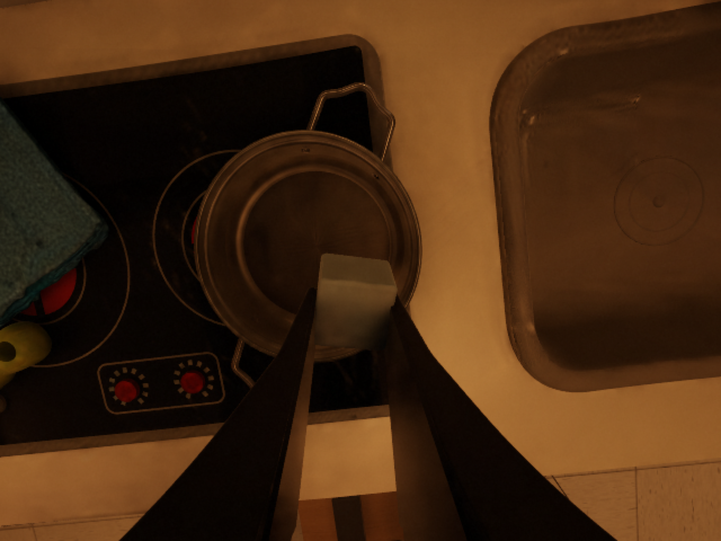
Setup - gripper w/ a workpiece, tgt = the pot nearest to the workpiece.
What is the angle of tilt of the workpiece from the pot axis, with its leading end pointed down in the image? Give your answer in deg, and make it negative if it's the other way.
-16
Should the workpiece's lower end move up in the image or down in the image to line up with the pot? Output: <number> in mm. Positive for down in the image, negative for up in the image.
-10
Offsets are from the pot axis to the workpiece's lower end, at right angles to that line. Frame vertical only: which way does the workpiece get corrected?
Toward the top
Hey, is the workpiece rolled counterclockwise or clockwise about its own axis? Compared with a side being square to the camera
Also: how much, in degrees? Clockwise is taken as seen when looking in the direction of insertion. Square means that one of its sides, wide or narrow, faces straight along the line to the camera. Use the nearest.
clockwise, 11 degrees
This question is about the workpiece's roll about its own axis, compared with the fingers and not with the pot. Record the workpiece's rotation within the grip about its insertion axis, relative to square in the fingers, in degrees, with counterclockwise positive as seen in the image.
-5°
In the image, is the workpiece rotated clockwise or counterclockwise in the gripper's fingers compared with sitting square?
clockwise
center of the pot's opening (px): (306, 251)
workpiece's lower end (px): (351, 285)
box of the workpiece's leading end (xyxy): [314, 251, 390, 316]
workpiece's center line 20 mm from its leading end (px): (353, 312)
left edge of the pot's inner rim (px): (195, 251)
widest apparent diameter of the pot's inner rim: 226 px
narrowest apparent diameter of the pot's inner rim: 217 px
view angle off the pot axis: 11 degrees
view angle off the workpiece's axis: 26 degrees
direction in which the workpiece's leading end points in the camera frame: [-0.05, -0.40, 0.91]
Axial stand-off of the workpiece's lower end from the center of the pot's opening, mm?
Unclear from nearly end-on: probably 17 to 35 mm. A side view would help.
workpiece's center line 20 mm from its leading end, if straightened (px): (348, 296)
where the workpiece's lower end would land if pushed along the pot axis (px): (354, 274)
